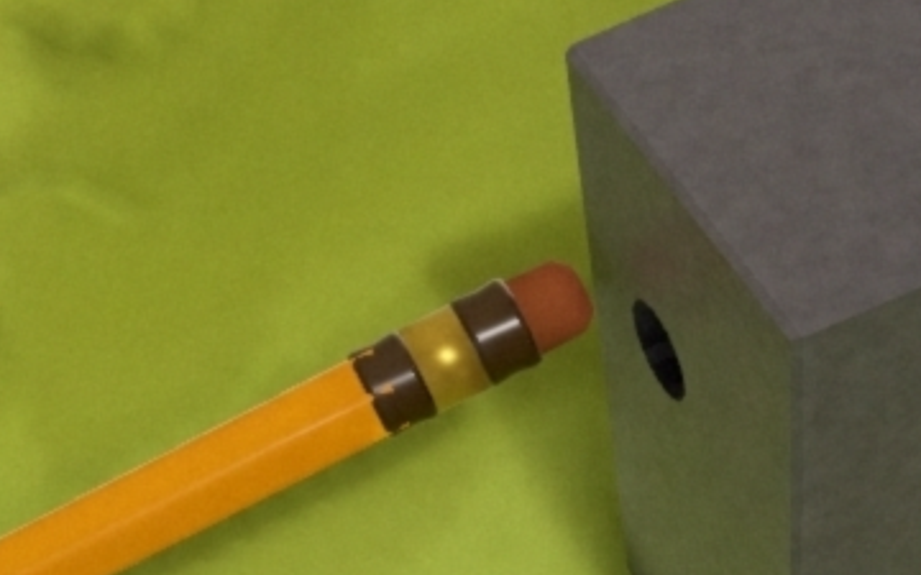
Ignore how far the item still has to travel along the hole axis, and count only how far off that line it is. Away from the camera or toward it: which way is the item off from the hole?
away
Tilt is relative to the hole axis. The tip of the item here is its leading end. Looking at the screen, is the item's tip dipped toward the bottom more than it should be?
No
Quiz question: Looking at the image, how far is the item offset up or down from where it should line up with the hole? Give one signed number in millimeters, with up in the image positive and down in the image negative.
+6.5 mm
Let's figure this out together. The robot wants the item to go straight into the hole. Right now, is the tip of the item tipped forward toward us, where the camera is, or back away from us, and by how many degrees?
Forward toward us, 5.7 degrees.
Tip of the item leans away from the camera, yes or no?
No
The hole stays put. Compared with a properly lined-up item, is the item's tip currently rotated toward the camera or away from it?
The tip is rotated 5.7° toward the camera.
